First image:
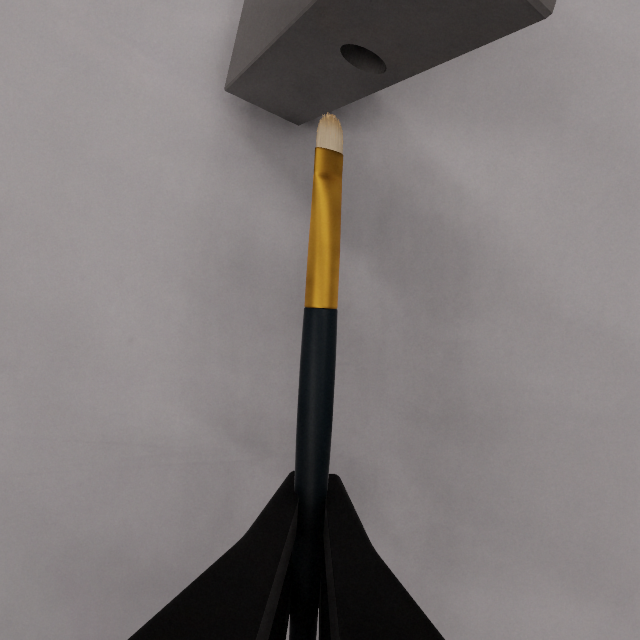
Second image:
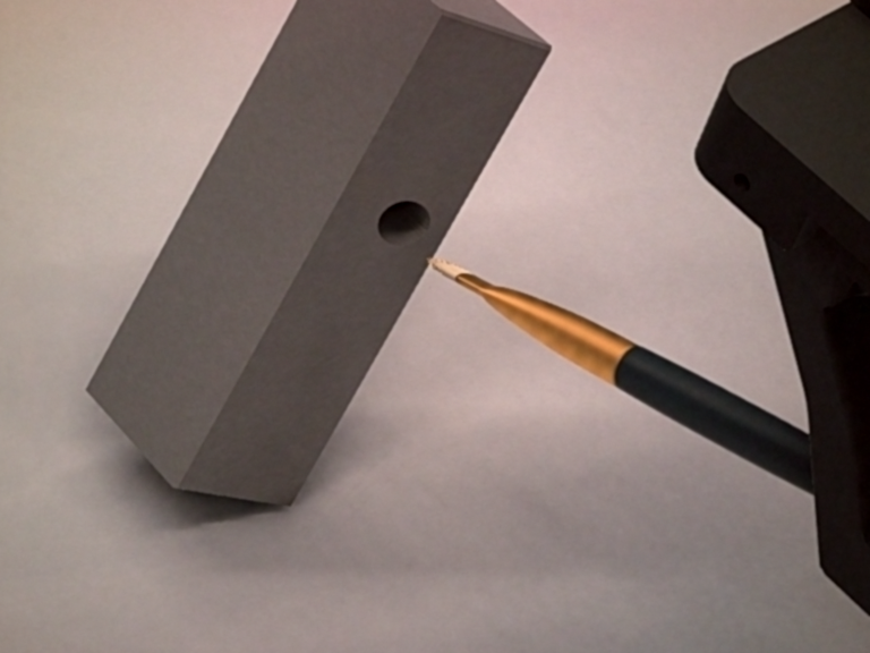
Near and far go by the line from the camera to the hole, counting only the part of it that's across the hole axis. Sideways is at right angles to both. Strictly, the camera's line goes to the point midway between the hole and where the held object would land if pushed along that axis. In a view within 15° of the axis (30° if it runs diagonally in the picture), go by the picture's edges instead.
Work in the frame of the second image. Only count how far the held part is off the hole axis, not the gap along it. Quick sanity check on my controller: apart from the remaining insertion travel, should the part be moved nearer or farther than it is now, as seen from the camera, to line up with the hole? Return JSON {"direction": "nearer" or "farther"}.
{"direction": "farther"}
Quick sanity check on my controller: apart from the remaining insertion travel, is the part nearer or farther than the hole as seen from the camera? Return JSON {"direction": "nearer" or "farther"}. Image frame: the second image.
{"direction": "nearer"}
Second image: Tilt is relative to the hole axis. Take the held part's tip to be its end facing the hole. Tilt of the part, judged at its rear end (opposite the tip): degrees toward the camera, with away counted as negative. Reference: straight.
-5°
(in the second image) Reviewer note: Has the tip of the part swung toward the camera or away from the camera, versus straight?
The tip has swung 5° toward the camera.
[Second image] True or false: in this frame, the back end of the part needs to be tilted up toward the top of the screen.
False
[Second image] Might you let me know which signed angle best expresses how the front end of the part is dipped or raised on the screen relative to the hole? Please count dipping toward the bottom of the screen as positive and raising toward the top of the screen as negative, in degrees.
+12°
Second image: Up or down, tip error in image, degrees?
Down 12°
